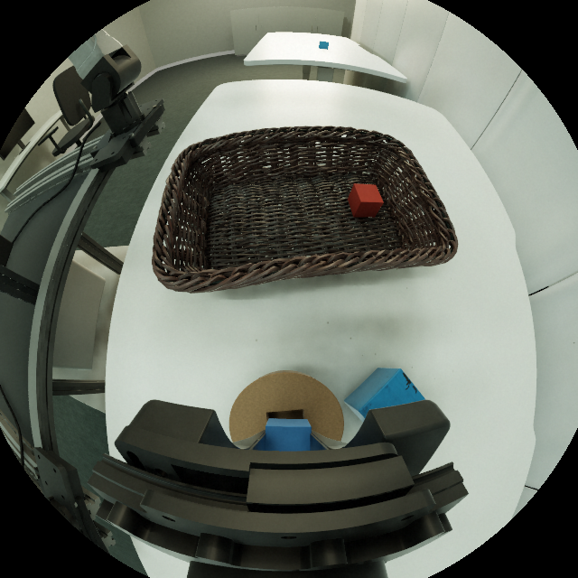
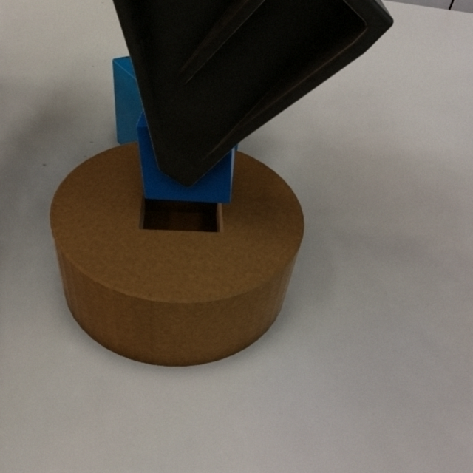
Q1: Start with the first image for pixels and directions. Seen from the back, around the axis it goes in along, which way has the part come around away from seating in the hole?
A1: Clockwise
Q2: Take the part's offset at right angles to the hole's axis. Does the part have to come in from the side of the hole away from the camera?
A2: Yes
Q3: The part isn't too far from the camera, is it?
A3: Yes, it is.
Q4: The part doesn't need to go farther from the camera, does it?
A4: No, it doesn't.
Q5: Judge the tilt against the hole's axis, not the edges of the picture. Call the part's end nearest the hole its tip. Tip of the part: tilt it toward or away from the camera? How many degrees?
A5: Toward, 5°
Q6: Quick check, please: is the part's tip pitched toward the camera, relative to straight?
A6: No
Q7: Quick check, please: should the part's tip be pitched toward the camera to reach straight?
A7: Yes
